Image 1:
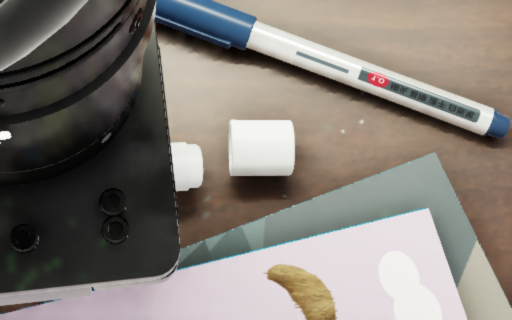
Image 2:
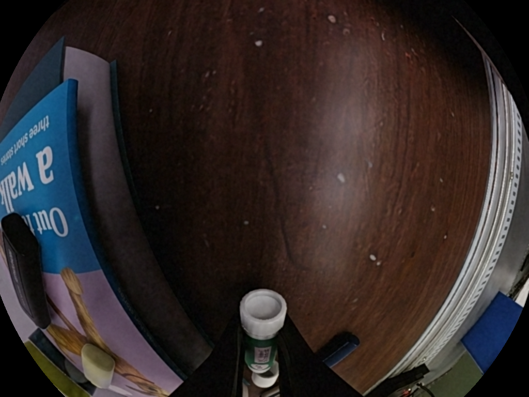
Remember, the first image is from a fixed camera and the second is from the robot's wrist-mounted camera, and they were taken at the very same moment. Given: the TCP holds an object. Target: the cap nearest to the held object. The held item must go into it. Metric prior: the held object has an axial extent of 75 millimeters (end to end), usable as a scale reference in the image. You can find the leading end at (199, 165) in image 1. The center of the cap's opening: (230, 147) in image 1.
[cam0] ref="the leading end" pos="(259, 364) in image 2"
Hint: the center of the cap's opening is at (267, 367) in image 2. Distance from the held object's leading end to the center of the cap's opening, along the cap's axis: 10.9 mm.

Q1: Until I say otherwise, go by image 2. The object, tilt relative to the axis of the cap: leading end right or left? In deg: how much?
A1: 2.8° right

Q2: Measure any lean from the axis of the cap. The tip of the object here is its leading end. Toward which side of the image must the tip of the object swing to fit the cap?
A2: Left

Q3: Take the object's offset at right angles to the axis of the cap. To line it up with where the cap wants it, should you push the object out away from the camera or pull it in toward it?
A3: Push out

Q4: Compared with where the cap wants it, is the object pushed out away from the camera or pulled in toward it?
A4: Pulled in

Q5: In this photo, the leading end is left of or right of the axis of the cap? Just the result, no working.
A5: Left

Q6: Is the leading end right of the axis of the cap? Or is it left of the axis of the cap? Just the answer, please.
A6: Left

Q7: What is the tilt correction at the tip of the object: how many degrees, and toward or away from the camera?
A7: 9.5° toward the camera
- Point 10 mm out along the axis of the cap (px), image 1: (201, 148)
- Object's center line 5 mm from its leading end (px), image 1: (184, 166)
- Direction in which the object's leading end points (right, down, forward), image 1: [0.97, -0.05, 0.25]
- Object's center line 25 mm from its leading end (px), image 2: (260, 351)
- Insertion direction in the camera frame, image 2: [-0.13, 0.97, 0.23]
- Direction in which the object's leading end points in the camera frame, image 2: [-0.04, 0.93, 0.37]
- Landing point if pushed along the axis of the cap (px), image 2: (257, 370)
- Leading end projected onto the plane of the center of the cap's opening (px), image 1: (231, 165)
